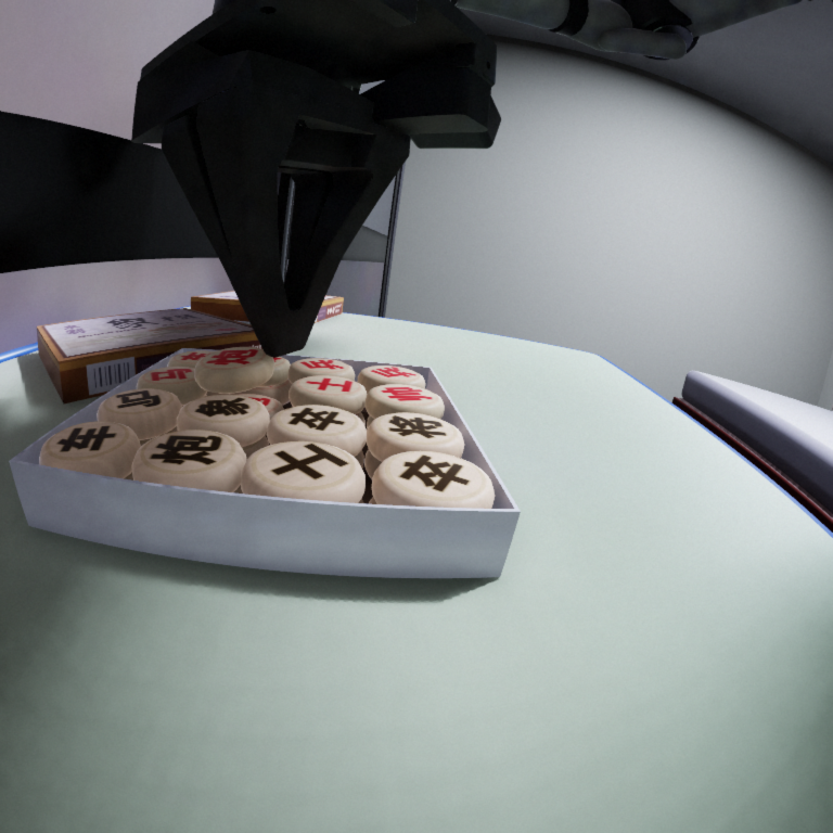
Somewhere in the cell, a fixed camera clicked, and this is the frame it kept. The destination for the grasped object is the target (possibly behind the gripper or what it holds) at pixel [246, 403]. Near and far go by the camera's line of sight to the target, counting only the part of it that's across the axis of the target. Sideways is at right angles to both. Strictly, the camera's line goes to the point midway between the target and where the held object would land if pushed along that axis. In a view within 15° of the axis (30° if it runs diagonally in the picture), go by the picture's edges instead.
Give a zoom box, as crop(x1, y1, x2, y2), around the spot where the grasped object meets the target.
crop(150, 340, 320, 510)
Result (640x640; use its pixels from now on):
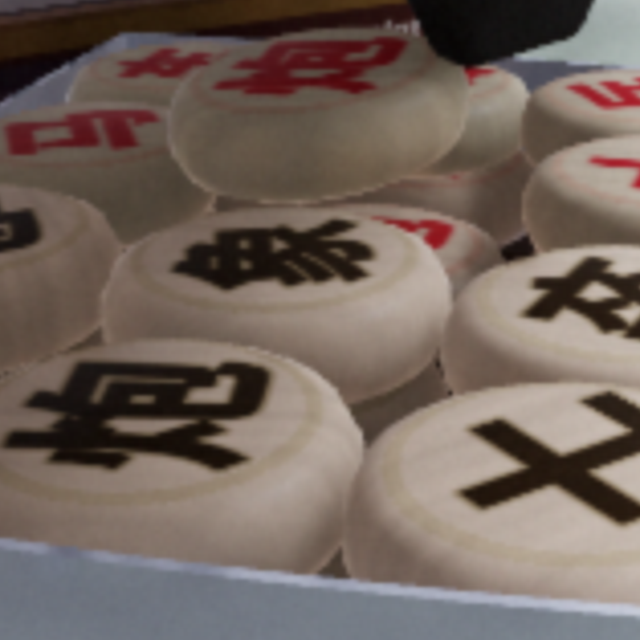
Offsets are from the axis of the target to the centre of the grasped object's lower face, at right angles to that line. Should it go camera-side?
No.
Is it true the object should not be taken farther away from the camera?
No
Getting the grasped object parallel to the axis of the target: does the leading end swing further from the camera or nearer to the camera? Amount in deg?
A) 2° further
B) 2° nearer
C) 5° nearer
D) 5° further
C
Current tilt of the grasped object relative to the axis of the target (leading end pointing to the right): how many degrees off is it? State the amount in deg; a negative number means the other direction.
7
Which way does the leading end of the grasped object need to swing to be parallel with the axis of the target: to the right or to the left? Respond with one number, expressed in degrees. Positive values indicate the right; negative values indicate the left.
-7
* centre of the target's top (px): (365, 241)
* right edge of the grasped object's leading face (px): (464, 136)
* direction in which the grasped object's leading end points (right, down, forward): [-0.05, 0.89, 0.45]
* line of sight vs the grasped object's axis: 69°
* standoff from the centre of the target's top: 0.009 m
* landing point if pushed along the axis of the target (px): (324, 249)
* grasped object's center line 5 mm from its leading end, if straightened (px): (323, 97)
